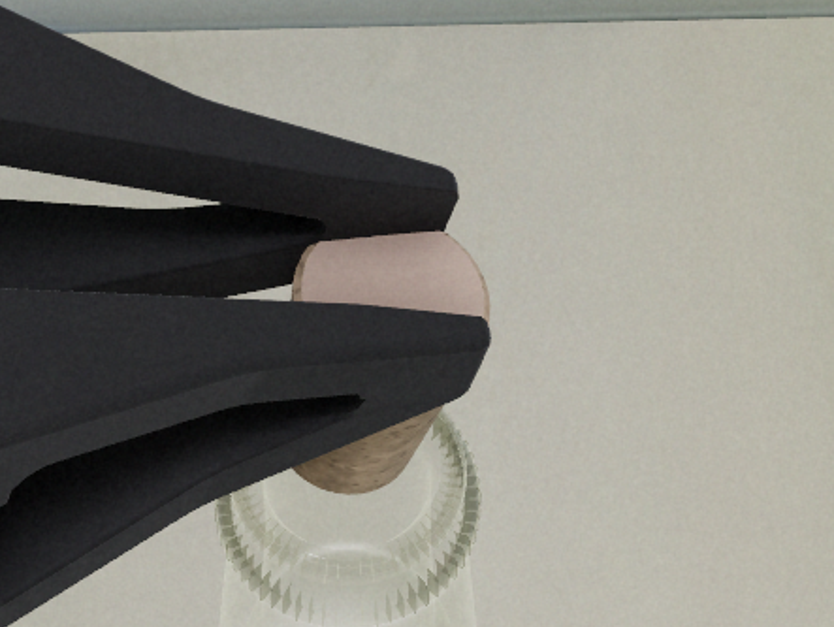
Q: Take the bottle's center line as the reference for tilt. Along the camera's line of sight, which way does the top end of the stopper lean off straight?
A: Away from the camera
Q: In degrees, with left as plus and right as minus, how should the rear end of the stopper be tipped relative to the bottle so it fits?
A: +10°
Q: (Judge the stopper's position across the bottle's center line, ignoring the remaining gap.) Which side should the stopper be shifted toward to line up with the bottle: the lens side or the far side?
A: the lens side
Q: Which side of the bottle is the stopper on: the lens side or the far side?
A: the far side
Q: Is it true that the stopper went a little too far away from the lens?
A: Yes
